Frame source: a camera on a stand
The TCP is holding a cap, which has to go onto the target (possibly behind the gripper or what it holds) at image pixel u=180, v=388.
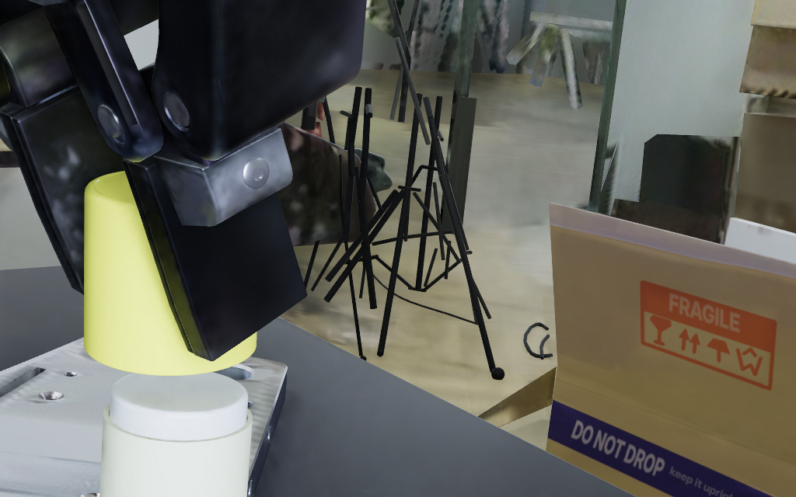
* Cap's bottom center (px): (171, 343)
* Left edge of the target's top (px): (110, 386)
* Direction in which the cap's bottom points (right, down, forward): [-0.07, 0.96, 0.28]
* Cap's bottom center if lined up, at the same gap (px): (183, 340)
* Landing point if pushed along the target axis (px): (168, 392)

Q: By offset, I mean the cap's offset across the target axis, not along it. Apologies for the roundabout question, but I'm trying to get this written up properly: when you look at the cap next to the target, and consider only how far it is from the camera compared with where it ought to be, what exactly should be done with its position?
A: Move it farther from the camera

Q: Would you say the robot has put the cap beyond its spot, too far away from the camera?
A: No

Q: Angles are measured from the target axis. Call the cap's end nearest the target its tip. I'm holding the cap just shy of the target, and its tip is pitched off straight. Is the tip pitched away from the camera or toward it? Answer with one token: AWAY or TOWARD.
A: AWAY

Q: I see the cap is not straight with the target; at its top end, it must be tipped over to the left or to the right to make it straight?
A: It must be tipped to the right.

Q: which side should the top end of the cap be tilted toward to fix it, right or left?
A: right
